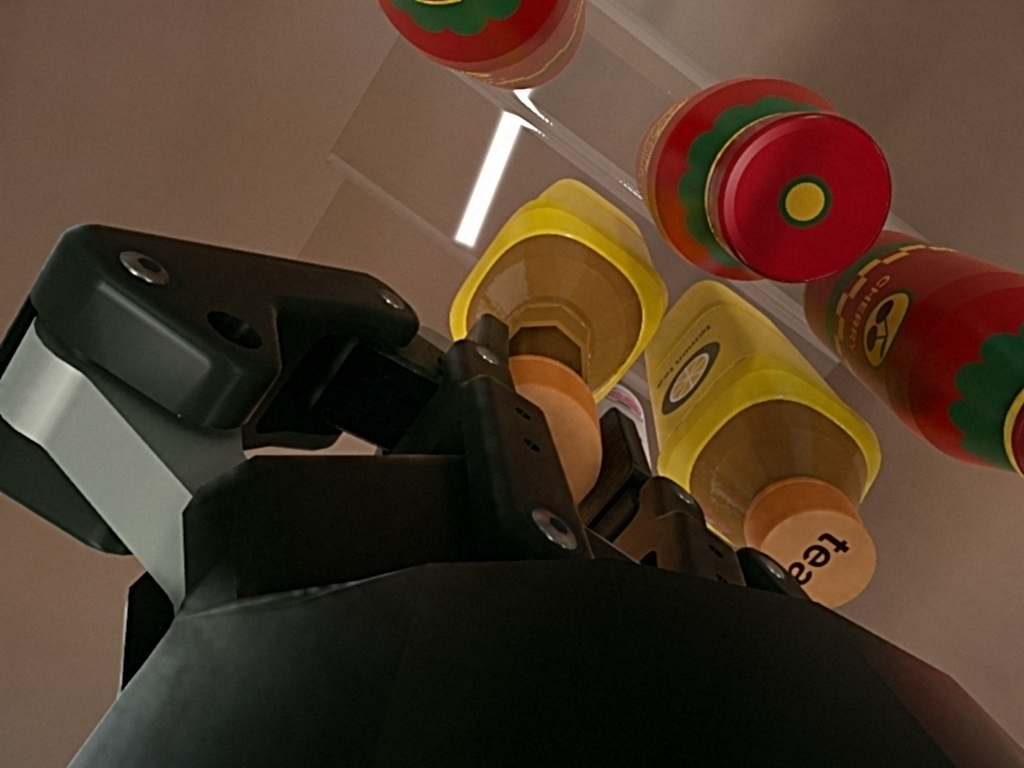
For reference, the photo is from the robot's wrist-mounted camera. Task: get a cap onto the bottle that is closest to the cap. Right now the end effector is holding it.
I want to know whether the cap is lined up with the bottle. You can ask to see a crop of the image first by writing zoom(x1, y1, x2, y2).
zoom(410, 300, 650, 540)
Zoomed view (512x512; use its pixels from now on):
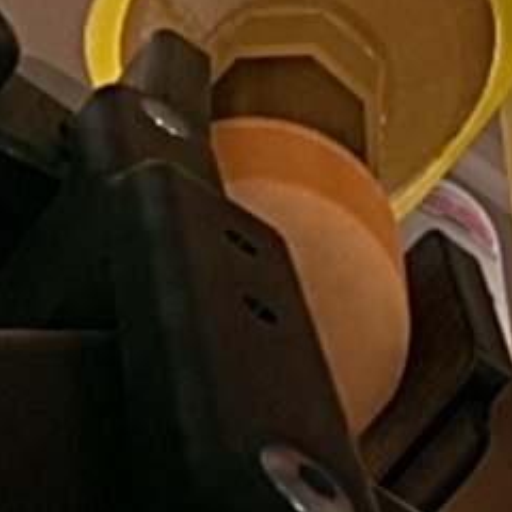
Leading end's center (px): (251, 256)
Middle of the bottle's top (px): (279, 140)
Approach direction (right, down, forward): [0.12, -0.31, 0.94]
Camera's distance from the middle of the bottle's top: 20.3 cm
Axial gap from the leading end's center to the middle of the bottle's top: 30.5 mm
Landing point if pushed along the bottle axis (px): (275, 169)
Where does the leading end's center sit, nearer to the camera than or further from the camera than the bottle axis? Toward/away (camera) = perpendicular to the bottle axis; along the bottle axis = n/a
Further
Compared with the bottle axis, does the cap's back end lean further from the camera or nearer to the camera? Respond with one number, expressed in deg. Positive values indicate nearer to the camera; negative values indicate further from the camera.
1
